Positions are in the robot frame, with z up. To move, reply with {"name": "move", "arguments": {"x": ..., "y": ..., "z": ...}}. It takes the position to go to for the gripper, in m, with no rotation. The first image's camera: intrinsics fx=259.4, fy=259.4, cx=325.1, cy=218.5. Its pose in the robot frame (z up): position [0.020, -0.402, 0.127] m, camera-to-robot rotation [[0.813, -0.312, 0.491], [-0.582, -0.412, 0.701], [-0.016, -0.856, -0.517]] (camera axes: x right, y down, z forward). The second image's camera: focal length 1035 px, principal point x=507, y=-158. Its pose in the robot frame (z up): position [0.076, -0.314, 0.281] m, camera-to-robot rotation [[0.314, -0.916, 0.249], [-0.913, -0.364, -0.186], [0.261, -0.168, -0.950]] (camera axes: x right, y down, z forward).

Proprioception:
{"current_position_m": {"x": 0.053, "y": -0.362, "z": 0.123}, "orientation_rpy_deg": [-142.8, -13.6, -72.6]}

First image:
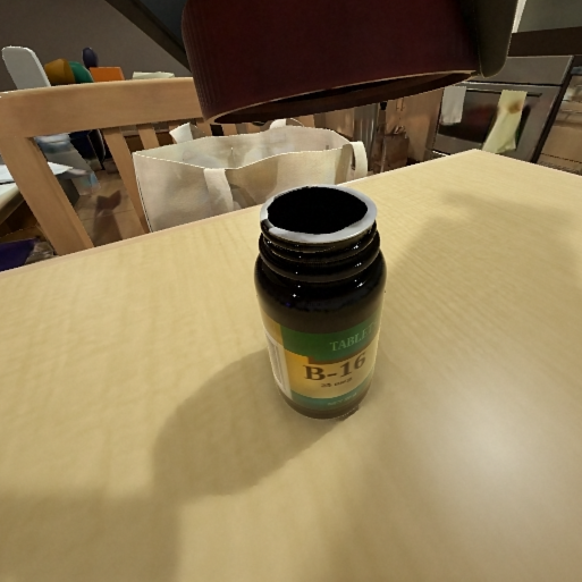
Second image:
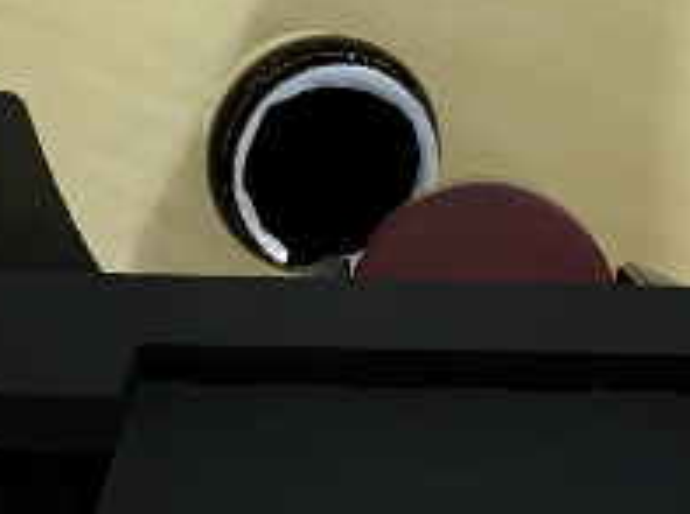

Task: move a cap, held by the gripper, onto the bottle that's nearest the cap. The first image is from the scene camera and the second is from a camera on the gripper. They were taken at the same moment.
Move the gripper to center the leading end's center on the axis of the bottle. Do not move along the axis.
{"name": "move", "arguments": {"x": 0.064, "y": -0.339, "z": 0.123}}
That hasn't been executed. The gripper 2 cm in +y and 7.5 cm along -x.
{"name": "move", "arguments": {"x": -0.022, "y": -0.342, "z": 0.123}}
